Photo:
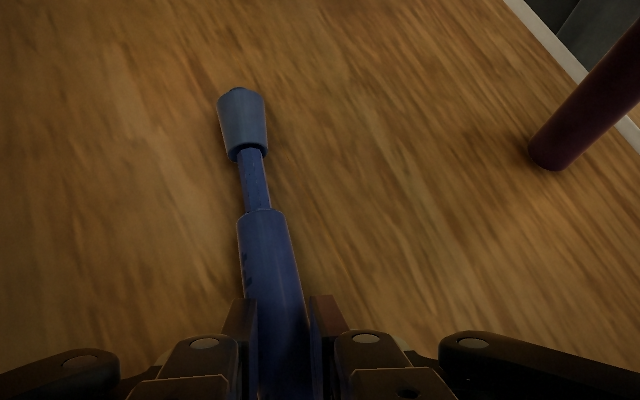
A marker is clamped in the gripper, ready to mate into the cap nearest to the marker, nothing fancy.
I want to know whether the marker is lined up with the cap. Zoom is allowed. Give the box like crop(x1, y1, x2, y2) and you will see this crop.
crop(190, 100, 310, 220)
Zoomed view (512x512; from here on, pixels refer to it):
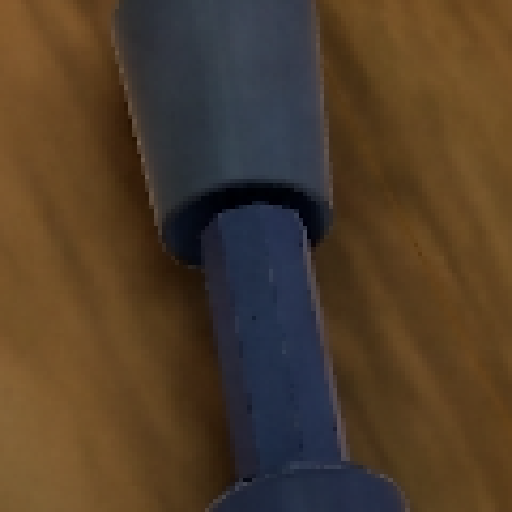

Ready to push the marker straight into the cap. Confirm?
Yes. It's lined up and straight, so push it straight in.
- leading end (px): [253, 233]
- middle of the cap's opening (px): [247, 229]
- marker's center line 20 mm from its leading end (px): [289, 440]
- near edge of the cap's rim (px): [240, 185]
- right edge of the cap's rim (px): [325, 218]
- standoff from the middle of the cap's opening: 1.5 mm
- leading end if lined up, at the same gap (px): [250, 243]
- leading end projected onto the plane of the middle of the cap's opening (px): [251, 218]
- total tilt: 1°
